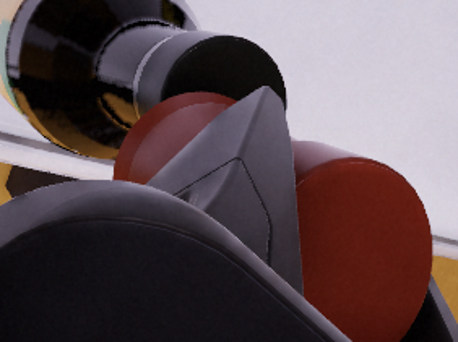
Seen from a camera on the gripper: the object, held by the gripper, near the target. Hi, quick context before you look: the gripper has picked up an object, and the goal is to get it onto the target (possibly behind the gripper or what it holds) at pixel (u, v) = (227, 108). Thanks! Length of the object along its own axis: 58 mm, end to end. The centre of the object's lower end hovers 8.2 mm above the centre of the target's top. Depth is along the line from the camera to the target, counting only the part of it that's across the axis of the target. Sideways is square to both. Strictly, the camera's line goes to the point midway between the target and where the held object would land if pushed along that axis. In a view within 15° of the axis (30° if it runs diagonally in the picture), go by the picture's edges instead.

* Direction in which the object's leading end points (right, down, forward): [-0.50, -0.10, 0.86]
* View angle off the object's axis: 26°
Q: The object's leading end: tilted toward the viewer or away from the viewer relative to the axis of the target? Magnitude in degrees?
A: Away, 3°
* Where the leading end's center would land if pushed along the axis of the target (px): [185, 170]
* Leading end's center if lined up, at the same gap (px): [243, 115]
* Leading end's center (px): [199, 180]
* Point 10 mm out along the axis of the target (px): [247, 116]
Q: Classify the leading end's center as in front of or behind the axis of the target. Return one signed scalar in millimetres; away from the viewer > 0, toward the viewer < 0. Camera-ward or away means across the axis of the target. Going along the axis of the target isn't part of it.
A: -2
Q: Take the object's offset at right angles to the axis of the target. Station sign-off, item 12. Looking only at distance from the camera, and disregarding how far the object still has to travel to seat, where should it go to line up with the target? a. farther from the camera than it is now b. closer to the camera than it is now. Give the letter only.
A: a
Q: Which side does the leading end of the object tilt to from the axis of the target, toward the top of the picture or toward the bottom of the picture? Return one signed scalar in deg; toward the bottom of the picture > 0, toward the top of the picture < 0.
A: 1
